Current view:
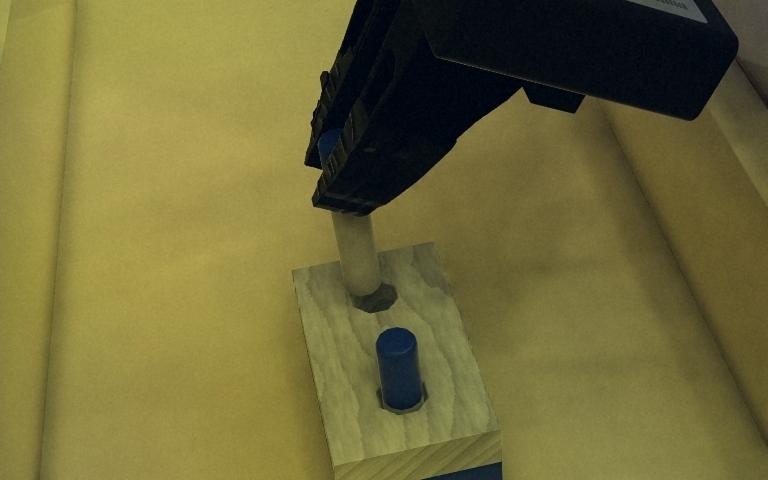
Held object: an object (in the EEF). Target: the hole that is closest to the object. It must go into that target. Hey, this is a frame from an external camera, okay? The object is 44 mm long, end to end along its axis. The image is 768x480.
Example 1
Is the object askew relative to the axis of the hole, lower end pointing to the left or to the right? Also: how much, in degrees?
1.3 deg right
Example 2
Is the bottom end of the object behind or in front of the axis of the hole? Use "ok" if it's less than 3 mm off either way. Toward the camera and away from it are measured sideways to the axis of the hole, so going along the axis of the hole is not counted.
Behind
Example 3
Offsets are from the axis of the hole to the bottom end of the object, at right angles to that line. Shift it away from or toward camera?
Toward
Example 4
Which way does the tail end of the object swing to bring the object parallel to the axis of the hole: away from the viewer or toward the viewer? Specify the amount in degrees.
0.6 deg away
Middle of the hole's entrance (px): (374, 295)
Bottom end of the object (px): (362, 283)
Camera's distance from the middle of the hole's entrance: 29.3 cm
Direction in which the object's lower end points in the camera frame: [0.11, 0.73, 0.67]
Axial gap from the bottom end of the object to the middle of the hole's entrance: 0.3 mm
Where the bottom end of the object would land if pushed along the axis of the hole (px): (363, 284)
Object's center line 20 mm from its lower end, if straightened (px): (353, 220)
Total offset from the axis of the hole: 5.0 mm
